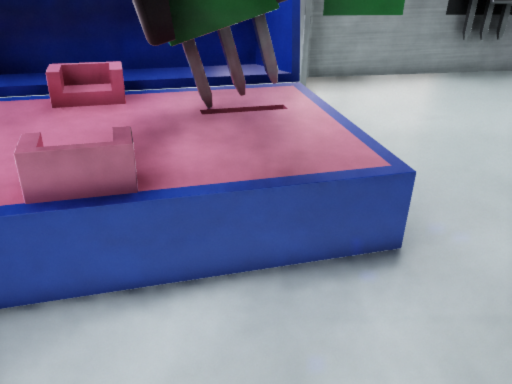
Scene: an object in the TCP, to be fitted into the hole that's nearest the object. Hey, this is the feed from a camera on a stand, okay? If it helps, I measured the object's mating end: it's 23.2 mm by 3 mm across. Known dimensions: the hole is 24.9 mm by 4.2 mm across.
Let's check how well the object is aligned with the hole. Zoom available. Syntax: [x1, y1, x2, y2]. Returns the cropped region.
[180, 0, 330, 150]
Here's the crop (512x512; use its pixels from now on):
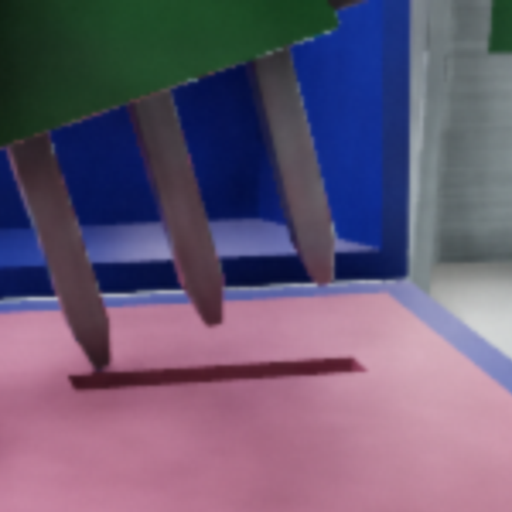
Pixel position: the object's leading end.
(214, 324)
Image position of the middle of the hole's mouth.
(219, 373)
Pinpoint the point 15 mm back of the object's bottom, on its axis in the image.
(162, 148)
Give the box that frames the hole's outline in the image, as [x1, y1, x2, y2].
[70, 358, 362, 390]
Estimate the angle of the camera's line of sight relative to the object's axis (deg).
71
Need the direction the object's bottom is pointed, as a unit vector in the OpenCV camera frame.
[0.26, 0.82, 0.51]
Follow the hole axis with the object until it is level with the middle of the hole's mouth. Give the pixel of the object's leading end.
(214, 365)
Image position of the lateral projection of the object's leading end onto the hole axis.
(220, 332)
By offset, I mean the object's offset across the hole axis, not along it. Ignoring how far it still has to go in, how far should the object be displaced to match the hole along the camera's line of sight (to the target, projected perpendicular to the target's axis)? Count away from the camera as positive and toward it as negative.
-2 mm
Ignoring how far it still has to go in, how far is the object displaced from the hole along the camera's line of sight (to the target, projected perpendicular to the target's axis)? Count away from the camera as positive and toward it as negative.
+2 mm
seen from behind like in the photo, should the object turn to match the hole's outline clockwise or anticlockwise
clockwise
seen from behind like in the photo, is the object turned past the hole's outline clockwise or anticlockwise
anticlockwise
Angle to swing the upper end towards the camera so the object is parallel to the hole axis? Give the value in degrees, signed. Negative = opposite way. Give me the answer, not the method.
-4
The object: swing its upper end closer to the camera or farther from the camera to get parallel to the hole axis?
Farther
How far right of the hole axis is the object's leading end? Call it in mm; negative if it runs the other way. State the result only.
0
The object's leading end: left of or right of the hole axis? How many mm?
0 mm
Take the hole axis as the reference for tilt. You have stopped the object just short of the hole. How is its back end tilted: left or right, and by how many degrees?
Left, 16°
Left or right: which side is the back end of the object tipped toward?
Left
